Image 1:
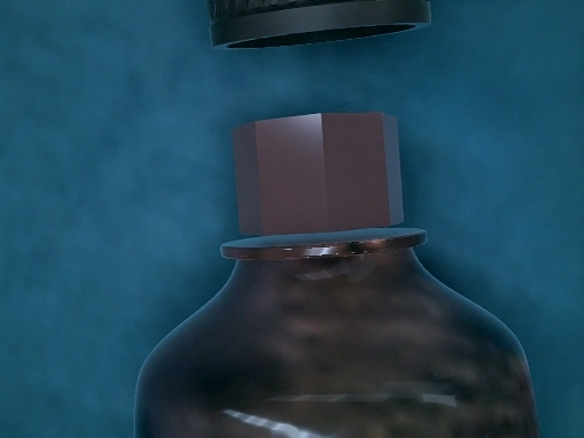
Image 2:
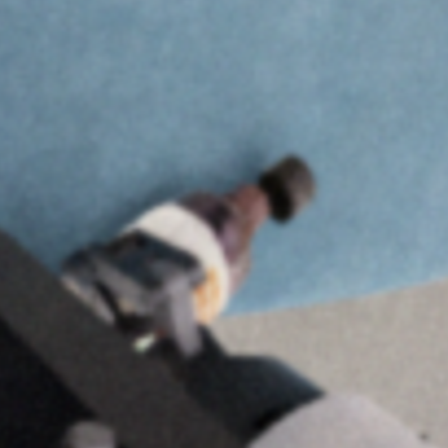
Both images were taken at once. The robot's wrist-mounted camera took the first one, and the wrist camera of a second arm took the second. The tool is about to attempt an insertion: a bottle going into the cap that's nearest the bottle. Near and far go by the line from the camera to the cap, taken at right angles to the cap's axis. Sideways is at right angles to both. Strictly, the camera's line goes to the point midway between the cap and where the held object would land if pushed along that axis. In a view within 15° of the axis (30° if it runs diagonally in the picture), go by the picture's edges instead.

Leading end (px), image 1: [314, 123]
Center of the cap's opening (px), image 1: [320, 37]
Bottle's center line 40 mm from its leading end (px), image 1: [333, 380]
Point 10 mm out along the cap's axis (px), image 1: [327, 108]
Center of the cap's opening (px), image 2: [275, 197]
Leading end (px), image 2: [252, 202]
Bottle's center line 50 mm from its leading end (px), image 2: [193, 255]
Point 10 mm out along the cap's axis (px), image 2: [262, 207]
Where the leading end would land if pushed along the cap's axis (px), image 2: [267, 190]
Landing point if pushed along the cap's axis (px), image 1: [306, 41]
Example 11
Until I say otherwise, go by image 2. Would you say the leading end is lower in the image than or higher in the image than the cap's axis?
Higher
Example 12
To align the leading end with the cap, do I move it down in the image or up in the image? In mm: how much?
Down, 6 mm
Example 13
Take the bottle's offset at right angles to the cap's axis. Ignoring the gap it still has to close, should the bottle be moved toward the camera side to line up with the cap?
Yes
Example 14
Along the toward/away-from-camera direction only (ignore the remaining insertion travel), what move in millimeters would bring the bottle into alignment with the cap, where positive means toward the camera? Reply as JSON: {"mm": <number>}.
{"mm": 3}
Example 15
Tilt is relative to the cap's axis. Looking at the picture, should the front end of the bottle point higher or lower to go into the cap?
lower
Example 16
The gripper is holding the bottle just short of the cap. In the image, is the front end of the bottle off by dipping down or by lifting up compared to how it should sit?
up
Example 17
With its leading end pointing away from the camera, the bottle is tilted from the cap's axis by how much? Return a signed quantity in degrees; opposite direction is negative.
7.6
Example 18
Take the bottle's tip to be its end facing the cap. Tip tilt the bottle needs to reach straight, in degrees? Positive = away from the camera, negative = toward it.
-7.6°
